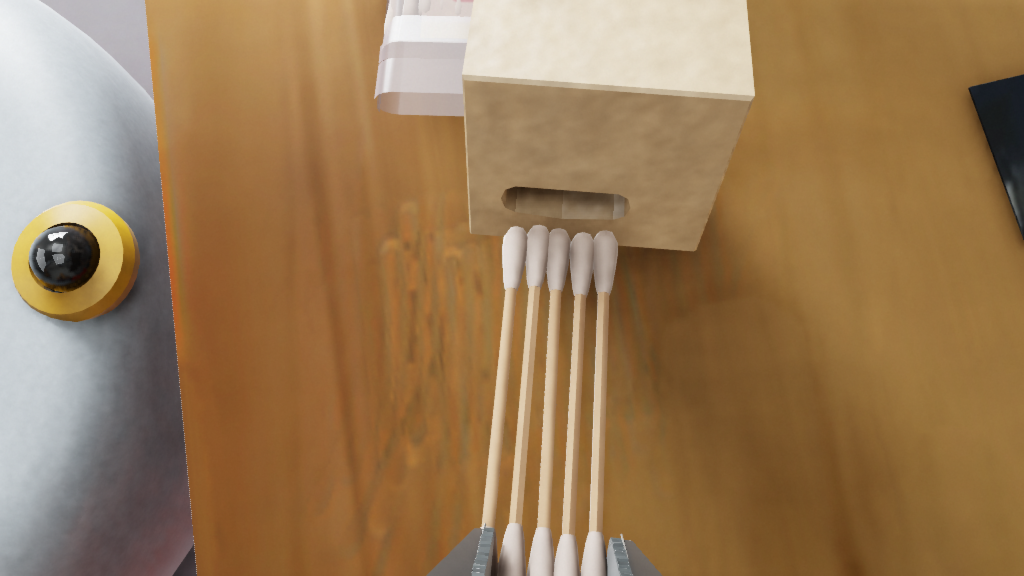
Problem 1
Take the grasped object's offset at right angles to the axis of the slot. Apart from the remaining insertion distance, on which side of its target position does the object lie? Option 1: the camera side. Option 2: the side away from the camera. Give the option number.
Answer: 1
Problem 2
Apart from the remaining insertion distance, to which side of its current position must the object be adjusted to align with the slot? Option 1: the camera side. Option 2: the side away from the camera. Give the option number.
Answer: 2
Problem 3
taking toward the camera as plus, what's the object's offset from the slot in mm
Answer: +2 mm
